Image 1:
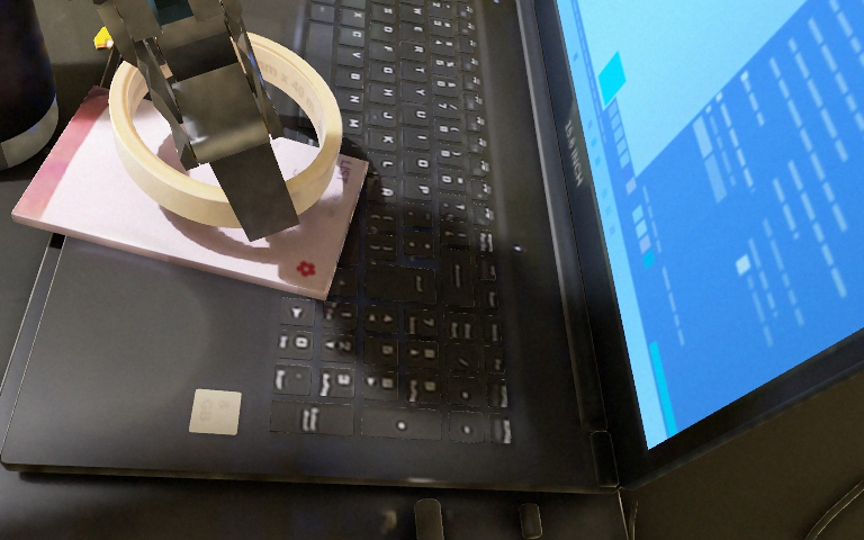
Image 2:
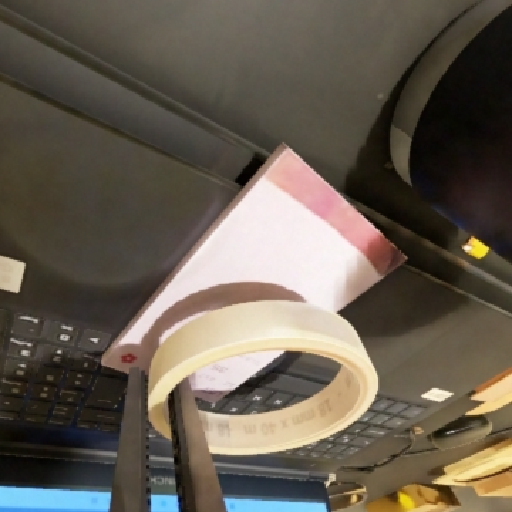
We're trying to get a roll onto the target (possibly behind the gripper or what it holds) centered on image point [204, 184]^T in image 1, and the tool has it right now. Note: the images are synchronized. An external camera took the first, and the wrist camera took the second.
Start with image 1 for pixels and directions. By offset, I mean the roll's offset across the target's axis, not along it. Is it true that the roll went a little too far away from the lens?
Yes
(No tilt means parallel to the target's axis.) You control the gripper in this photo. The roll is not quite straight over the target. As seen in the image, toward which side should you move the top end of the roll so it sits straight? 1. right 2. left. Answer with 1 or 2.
2
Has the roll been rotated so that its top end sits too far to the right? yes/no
yes
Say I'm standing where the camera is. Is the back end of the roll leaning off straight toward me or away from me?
Toward
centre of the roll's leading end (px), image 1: (229, 137)
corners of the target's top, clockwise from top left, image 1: (93, 83), (369, 160), (329, 297), (6, 213)
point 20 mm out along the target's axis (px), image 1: (203, 155)
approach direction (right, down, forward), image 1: [-0.22, 0.56, 0.80]
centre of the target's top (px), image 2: (240, 316)
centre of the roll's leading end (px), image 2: (252, 372)
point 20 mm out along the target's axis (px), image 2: (248, 346)
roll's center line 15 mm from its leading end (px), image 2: (256, 400)
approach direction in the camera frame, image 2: [-0.11, -0.69, 0.72]
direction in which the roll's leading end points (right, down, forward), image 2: [-0.02, -0.69, 0.72]
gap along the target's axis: 26.0 mm
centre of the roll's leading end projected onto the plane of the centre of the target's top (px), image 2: (241, 332)
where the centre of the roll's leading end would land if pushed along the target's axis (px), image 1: (229, 176)
